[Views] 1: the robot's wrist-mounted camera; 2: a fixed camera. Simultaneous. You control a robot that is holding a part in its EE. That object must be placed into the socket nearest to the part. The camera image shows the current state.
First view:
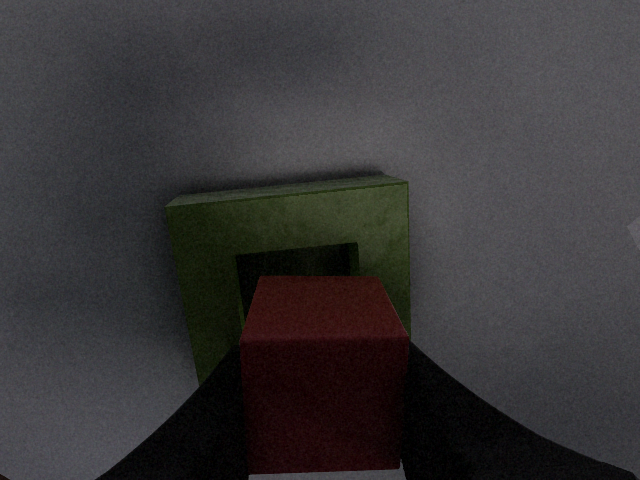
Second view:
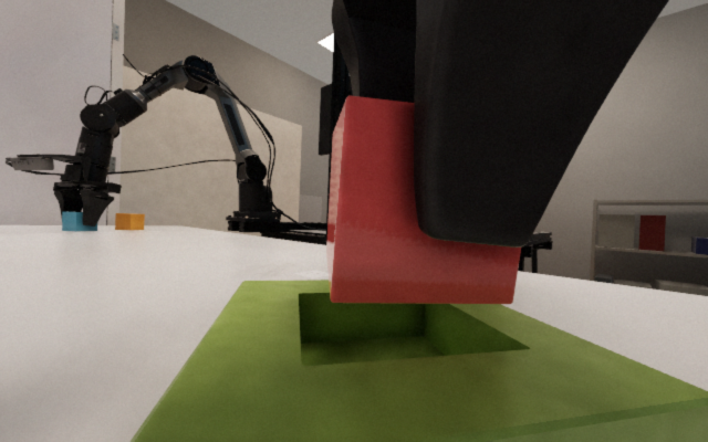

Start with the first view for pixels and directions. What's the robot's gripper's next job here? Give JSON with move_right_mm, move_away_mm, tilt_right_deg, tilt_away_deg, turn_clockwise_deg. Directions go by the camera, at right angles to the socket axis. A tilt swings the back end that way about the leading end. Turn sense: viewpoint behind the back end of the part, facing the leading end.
{"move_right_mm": -3.8, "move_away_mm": -5.7, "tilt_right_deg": 7, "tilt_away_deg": 1, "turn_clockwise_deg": -5}

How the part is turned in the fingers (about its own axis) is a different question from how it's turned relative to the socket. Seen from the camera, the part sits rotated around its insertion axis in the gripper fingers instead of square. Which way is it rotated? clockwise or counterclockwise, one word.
clockwise
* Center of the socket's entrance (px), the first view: (301, 306)
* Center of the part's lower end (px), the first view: (319, 328)
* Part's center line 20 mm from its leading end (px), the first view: (321, 362)
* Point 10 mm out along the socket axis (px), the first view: (304, 318)
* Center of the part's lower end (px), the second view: (399, 274)
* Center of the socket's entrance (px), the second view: (386, 314)
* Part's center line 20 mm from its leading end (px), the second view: (405, 202)
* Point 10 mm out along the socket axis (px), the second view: (388, 276)
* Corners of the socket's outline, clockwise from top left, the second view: (295, 293), (425, 290), (532, 348), (302, 366)
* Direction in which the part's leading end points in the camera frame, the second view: [-0.07, 0.99, 0.13]
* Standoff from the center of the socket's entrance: 10 mm
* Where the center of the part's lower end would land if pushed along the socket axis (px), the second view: (397, 308)
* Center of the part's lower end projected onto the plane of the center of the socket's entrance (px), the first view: (315, 316)

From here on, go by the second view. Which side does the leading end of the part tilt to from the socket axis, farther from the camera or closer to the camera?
Farther

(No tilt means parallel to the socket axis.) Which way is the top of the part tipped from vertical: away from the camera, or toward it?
toward
